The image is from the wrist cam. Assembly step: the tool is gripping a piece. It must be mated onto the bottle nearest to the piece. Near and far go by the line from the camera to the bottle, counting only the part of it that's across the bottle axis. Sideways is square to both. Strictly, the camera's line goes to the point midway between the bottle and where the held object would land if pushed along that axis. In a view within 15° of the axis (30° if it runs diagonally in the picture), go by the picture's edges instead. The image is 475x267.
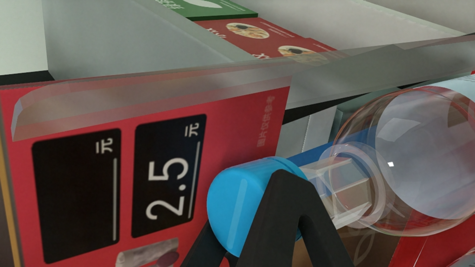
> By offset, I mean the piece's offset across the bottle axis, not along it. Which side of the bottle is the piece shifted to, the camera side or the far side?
The far side, 3.4 mm.
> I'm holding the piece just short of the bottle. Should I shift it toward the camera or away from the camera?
I should shift it toward the camera.
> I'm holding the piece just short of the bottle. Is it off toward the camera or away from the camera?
It's off away from the camera.
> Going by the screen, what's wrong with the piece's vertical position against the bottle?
It's high
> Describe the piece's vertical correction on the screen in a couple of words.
Move it down
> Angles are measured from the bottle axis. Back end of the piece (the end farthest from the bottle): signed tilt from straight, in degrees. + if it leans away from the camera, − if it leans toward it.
-13°
